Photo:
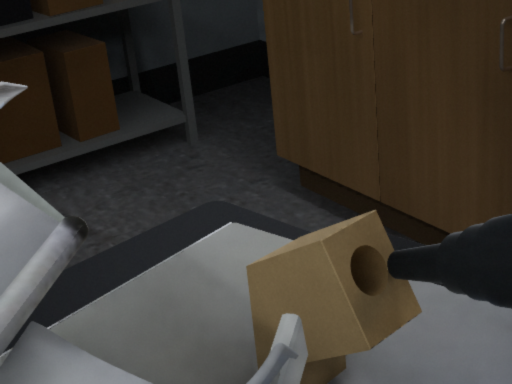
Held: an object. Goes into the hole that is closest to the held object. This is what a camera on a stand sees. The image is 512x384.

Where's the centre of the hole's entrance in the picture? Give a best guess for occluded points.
[369, 270]
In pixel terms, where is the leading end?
[398, 264]
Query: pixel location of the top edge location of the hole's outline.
[361, 245]
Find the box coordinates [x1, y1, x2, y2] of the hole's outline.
[350, 245, 387, 295]
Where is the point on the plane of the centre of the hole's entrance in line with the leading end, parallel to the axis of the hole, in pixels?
[384, 268]
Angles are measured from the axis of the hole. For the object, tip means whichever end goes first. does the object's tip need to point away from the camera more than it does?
no
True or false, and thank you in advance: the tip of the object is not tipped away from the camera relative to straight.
False
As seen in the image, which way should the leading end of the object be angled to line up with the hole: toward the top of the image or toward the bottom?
bottom
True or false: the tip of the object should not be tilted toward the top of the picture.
True
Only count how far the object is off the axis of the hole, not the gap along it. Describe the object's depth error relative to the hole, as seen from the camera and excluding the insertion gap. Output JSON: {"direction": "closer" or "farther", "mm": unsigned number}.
{"direction": "farther", "mm": 7.5}
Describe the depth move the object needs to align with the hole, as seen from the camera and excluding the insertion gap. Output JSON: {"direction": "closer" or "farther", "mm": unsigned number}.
{"direction": "closer", "mm": 7.5}
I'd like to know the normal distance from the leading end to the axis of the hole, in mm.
7.5 mm
